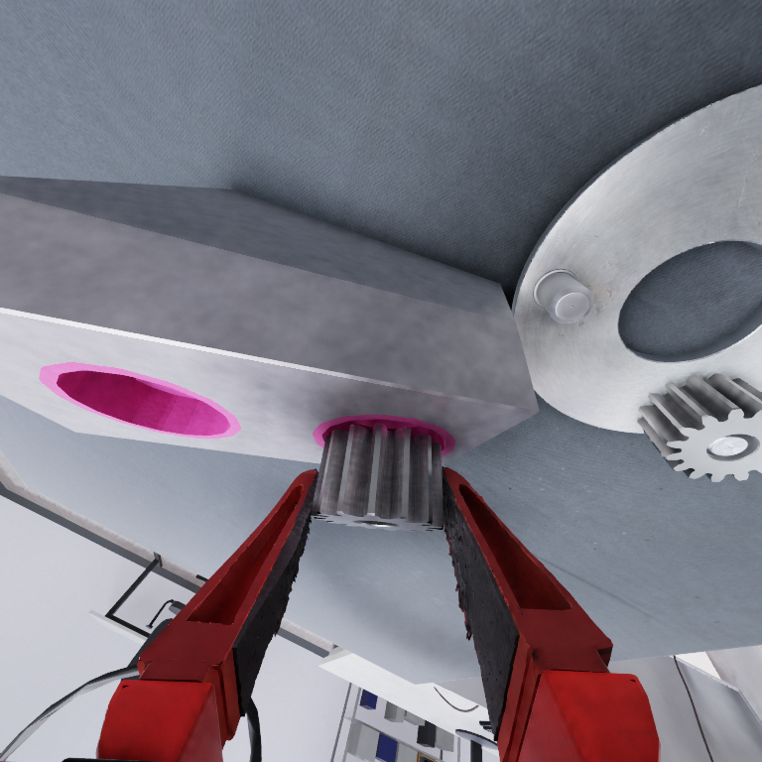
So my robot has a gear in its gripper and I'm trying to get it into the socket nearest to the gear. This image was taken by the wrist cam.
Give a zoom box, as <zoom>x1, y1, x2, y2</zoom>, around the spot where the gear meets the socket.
<zoom>260, 330, 520, 590</zoom>
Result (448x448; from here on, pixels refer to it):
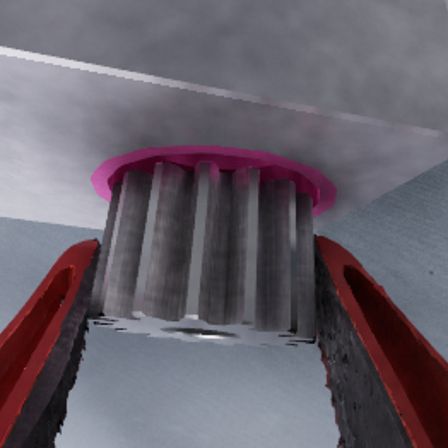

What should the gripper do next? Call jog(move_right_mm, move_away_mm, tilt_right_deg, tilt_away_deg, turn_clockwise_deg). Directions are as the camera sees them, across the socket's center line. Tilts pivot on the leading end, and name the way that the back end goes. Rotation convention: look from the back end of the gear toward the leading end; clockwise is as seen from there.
jog(0.1, 0.2, 1, 1, 0)
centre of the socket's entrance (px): [212, 196]
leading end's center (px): [212, 200]
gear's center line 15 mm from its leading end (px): [206, 273]
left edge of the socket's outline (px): [108, 189]
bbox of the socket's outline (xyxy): [108, 153, 319, 226]
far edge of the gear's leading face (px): [210, 228]
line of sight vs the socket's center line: 71 degrees
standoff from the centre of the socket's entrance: 0.0010 m
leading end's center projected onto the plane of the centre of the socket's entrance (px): [212, 195]
